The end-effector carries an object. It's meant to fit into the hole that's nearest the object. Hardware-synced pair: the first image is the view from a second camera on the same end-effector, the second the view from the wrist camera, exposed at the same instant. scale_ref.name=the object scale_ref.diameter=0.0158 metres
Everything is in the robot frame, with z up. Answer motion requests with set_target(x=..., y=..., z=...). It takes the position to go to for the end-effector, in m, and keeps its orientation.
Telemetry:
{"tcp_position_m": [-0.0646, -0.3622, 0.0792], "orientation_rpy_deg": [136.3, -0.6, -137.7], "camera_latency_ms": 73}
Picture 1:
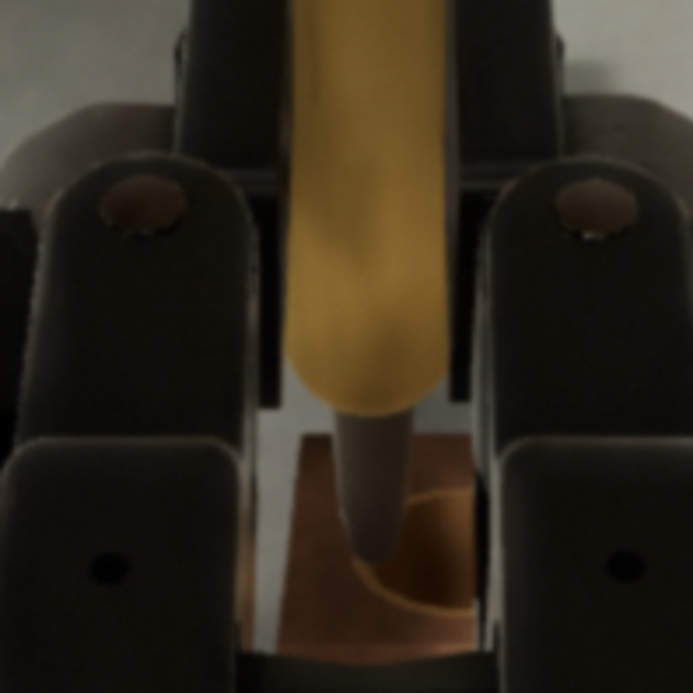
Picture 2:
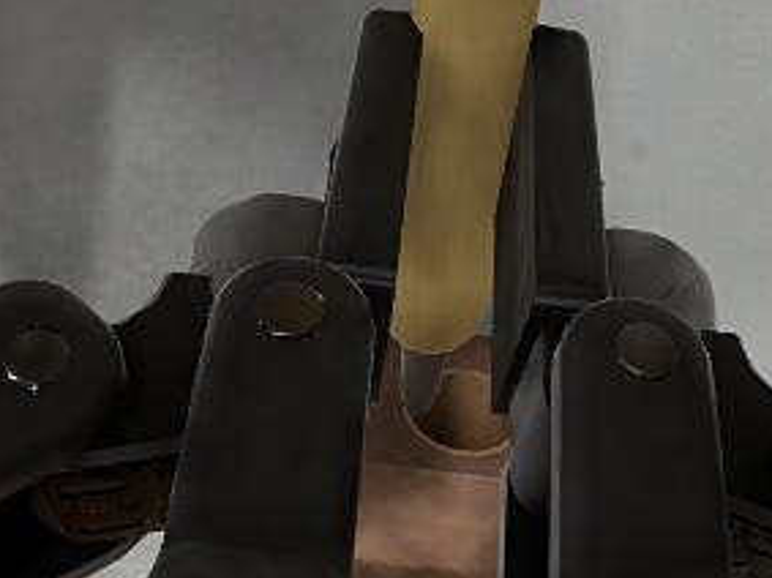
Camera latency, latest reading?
73 ms
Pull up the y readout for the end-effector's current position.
-0.3622
